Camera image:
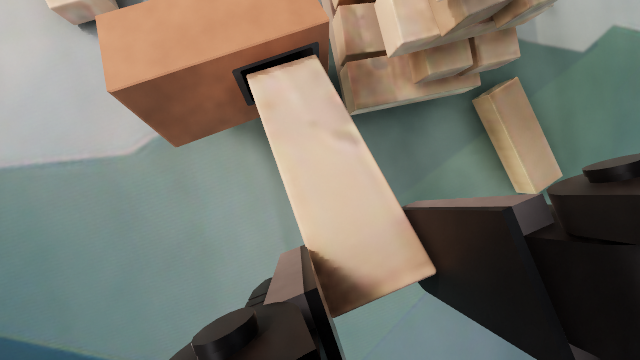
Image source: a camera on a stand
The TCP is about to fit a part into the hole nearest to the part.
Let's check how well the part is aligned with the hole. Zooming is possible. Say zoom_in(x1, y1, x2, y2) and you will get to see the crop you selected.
zoom_in(140, 0, 470, 330)
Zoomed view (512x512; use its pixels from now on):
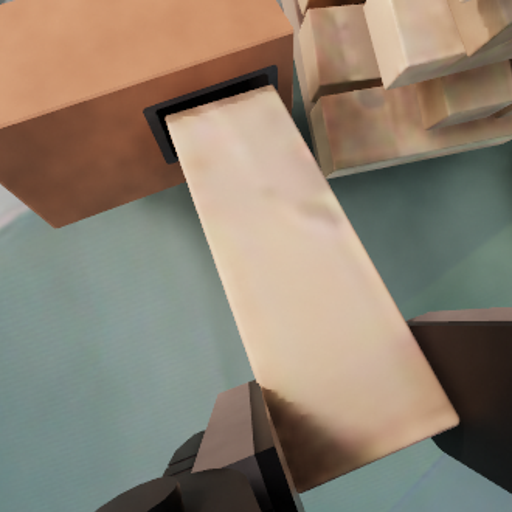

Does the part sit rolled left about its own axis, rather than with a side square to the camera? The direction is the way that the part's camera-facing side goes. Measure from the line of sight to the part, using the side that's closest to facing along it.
No

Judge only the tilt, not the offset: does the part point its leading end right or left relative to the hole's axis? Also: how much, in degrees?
1° right

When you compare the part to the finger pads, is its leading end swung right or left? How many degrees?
0°

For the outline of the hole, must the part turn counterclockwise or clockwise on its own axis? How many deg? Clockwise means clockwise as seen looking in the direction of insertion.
1° counterclockwise

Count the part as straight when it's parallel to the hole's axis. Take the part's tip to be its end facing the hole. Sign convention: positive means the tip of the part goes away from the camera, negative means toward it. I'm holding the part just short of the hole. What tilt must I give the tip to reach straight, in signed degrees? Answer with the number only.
-6

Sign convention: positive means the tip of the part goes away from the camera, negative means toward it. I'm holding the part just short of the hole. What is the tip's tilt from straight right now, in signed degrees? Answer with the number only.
6
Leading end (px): (224, 125)
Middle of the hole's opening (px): (218, 118)
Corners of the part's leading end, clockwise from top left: (163, 114), (273, 82), (276, 133), (182, 163)
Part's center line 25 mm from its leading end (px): (261, 206)
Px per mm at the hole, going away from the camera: 3.2
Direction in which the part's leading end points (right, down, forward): [-0.36, -0.84, 0.42]
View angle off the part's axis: 42°
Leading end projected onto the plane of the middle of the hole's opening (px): (221, 116)
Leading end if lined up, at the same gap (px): (222, 126)
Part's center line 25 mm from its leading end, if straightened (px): (266, 211)
